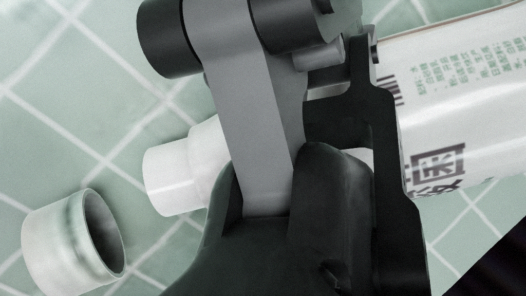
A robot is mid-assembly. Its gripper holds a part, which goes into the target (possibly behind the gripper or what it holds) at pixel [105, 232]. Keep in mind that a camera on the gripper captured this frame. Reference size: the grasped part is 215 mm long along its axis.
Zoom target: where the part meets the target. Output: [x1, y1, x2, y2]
[50, 76, 270, 296]
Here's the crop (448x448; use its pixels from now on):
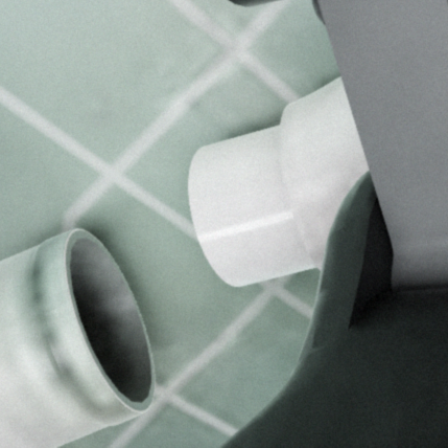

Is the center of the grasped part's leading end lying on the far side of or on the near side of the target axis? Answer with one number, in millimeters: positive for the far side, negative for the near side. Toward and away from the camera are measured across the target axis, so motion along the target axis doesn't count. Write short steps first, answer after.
Leading end at [225, 215], target at [113, 318]
Gap along the axis ≈ 25.6 mm
Pushed straight in, it lands at [105, 263]
Its miss has a component of 12.8 px to the far side
Scale that way ≈ 1.57 px/mm
Offset = 12.8 / 1.57 = 8.2 mm
Answer: 8.2

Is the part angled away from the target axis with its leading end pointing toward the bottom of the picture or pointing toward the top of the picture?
up

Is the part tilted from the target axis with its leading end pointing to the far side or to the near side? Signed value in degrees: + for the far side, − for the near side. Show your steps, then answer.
If it were straight, the part would be seen about 82° from end-on
It's seen about 66° from end-on
Its back end leans 82 - 66 = 16° to the near side, so its leading end points to the far side
Answer: 16

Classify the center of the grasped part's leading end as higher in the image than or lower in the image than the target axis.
higher

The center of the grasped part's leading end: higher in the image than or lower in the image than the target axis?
higher

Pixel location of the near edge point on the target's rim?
[85, 333]

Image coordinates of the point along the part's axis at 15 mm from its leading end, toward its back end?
[292, 197]

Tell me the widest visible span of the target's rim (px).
176

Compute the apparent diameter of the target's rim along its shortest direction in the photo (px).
56

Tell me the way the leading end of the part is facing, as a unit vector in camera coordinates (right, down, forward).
[-0.96, 0.26, 0.14]

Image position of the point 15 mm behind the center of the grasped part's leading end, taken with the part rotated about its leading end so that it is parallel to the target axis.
[293, 188]

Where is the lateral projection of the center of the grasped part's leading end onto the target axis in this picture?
[239, 266]

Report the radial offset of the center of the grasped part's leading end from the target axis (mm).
13.5
